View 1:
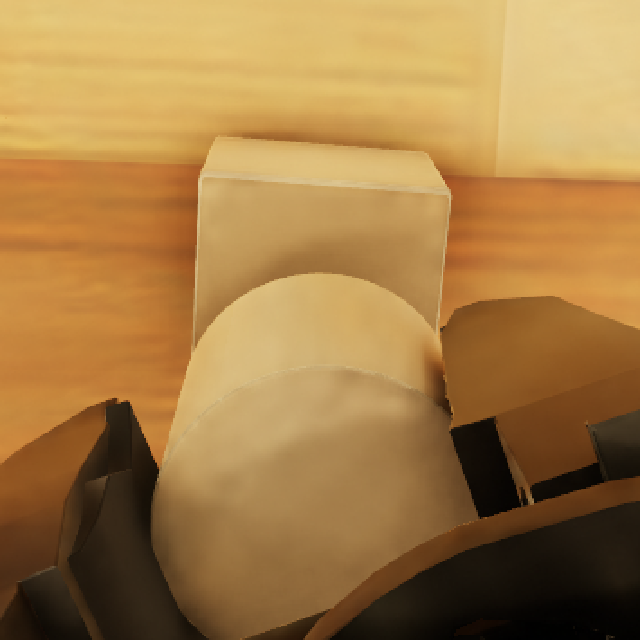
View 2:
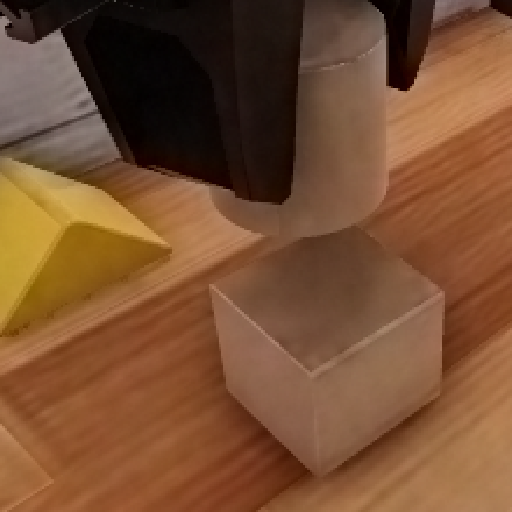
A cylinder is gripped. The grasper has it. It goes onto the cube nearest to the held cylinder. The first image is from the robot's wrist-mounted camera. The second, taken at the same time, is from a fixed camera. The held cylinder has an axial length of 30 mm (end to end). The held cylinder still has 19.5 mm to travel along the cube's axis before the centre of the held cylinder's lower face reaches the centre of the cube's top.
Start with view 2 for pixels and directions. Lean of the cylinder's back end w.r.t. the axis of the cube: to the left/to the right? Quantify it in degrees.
0°
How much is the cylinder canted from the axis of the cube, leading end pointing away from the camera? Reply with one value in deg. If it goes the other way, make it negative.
-1
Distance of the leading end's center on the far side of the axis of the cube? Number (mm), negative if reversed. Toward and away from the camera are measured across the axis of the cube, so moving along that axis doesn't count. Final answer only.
4.7
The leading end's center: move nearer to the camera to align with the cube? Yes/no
Yes
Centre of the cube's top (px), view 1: [319, 301]
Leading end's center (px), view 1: [320, 402]
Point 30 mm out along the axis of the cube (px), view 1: [324, 384]
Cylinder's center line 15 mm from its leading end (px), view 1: [322, 458]
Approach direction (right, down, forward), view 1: [-0.11, -0.29, 0.95]
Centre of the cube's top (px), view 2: [328, 285]
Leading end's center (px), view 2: [300, 184]
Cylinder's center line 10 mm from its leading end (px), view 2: [296, 134]
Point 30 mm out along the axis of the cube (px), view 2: [319, 147]
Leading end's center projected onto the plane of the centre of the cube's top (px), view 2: [307, 270]
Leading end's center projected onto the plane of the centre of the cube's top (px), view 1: [317, 347]
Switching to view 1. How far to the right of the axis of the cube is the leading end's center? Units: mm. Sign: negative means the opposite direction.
-0.5
